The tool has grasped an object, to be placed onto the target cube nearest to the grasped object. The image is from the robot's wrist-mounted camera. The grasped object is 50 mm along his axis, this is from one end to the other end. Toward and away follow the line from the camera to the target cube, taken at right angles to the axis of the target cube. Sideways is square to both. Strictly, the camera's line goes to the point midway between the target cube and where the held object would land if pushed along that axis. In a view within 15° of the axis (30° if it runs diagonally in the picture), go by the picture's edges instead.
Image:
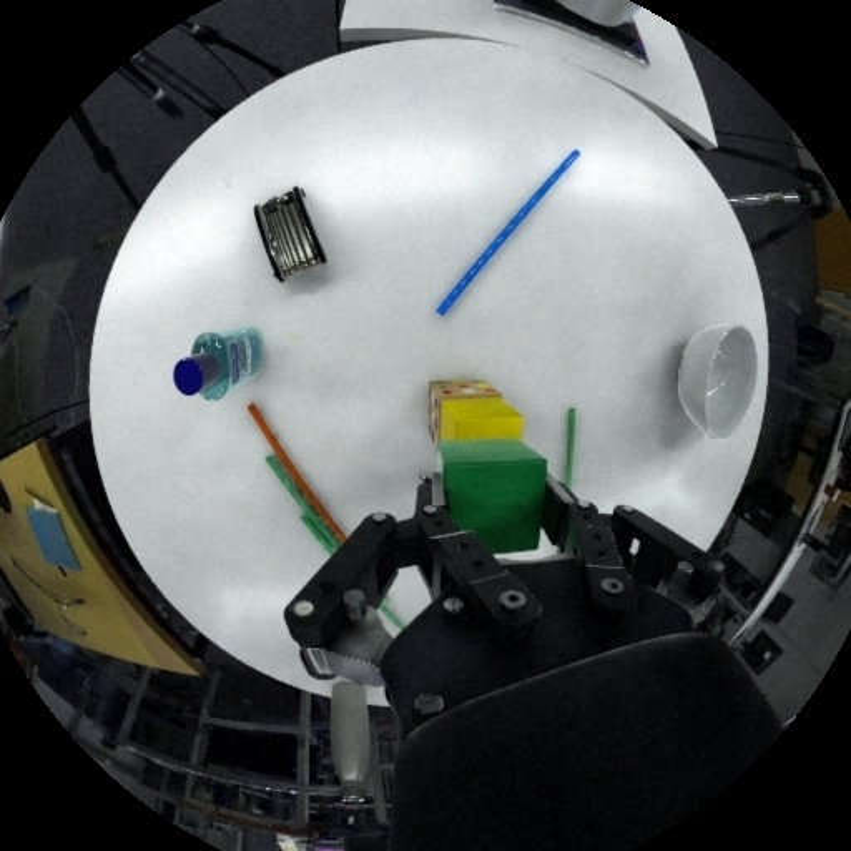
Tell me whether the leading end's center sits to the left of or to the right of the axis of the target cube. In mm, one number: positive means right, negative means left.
-15.4

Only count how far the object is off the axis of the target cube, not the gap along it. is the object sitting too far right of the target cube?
no

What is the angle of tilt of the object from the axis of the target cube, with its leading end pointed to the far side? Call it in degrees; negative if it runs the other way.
13
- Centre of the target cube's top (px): (489, 452)
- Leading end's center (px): (477, 477)
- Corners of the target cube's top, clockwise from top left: (455, 420), (524, 416), (517, 479), (453, 486)
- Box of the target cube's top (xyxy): [453, 416, 524, 486]
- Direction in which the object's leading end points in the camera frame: [-0.02, -0.16, 0.99]
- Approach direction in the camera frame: [-0.15, -0.35, 0.93]
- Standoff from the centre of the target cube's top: 28.6 mm
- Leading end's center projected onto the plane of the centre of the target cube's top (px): (465, 457)
